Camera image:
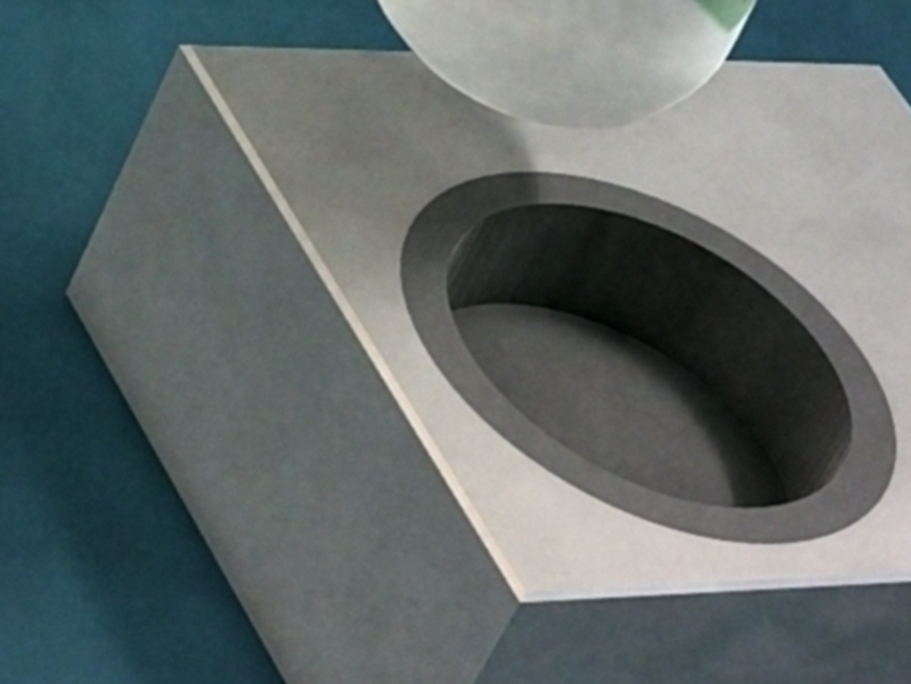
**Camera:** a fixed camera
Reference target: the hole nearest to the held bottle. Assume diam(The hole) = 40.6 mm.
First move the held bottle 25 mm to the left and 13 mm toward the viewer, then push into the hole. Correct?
Not yet. That move goes the wrong way. Tilt the held bottle's top 11° toward the viewer, pivoting on its leading end. Move the held bottle 25 mm to the right and 13 mm toward the viewer. Then push it straight in.
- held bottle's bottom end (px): [495, 73]
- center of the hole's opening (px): [651, 351]
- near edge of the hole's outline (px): [595, 465]
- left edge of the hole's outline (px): [455, 245]
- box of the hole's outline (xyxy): [446, 203, 851, 507]
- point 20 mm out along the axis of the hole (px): [745, 186]
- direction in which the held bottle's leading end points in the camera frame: [-0.41, 0.79, 0.46]

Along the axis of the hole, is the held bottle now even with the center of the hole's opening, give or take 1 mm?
no
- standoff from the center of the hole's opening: 10 mm
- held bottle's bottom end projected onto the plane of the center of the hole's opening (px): [450, 159]
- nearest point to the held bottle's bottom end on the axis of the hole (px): [699, 266]
